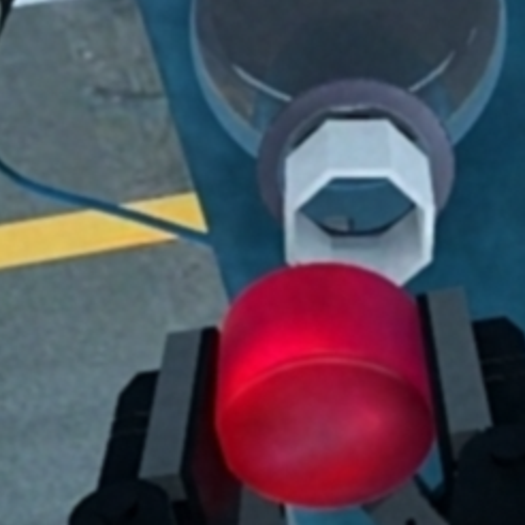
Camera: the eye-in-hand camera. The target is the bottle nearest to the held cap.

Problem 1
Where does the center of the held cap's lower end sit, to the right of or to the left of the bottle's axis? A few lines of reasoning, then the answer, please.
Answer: Leading end at [323, 346], bottle at [358, 234]
Gap along the axis ≈ 23.1 mm
Pushed straight on, it lands at [322, 260]
Its miss has a component of 37.4 px to the left
Scale that way ≈ 6.44 px/mm
Offset = 37.4 / 6.44 = 5.8 mm
So: left
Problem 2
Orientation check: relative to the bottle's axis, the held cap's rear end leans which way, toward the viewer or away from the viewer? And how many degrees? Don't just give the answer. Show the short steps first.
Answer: Leading end at [323, 346]
10 mm back along its center line: [325, 392]
If it were straight, that would be at [324, 389]
The difference has a component of 4.0 px away from the viewer
At about 5.76 px/mm, that's 4.0 / 5.76 = 0.7 mm
Its rear end leans asin(0.7 / 10) = 4° that way, so its leading end points toward the viewer
So: away, 4 deg
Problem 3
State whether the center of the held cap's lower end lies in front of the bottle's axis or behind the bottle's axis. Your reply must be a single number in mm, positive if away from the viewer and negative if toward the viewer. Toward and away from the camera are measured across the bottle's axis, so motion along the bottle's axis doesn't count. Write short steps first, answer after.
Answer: Leading end at [323, 346], bottle at [358, 234]
Gap along the axis ≈ 23.1 mm
Pushed straight on, it lands at [322, 260]
Its miss has a component of 24.4 px away from the viewer
Scale that way ≈ 5.53 px/mm
Offset = 24.4 / 5.53 = 4.4 mm
So: 4.4
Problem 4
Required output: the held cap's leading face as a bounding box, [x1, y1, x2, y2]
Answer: [220, 262, 427, 422]
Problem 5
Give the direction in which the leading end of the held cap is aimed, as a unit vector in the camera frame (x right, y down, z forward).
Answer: [-0.01, -0.68, 0.73]
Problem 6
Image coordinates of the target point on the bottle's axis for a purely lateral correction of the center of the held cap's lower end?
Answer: [363, 319]
